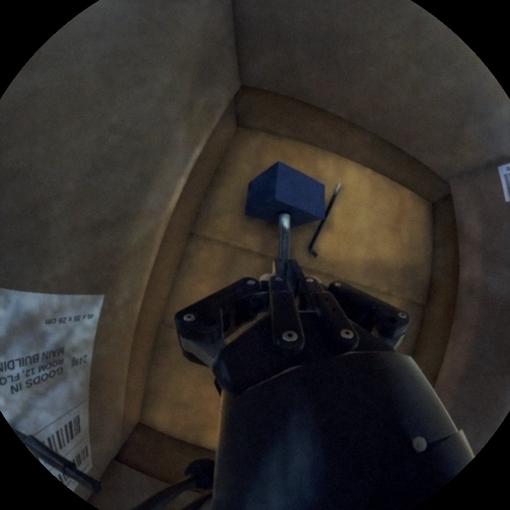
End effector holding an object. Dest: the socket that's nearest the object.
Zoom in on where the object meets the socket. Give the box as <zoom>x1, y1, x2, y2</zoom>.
<zoom>250, 180, 350, 280</zoom>
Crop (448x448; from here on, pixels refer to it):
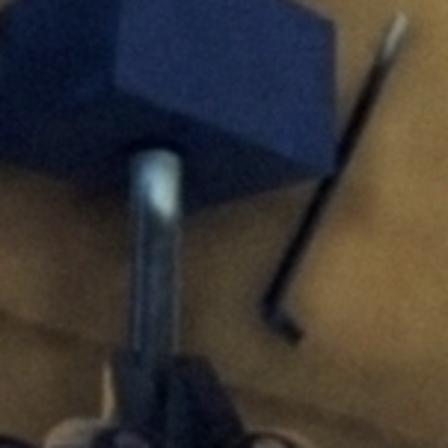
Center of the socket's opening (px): (156, 150)
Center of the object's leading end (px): (155, 158)
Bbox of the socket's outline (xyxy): [123, 137, 190, 162]
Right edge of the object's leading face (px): (179, 159)
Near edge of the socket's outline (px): (157, 138)
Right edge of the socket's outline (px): (190, 153)
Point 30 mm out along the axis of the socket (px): (144, 293)
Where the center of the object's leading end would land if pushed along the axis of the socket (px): (156, 153)
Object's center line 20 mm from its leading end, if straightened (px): (148, 251)
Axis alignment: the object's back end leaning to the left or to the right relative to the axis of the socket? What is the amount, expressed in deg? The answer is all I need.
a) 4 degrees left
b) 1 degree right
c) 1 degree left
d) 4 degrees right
d
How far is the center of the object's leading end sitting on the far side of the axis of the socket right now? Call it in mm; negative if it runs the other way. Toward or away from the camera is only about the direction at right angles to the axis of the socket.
2
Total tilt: 4 degrees
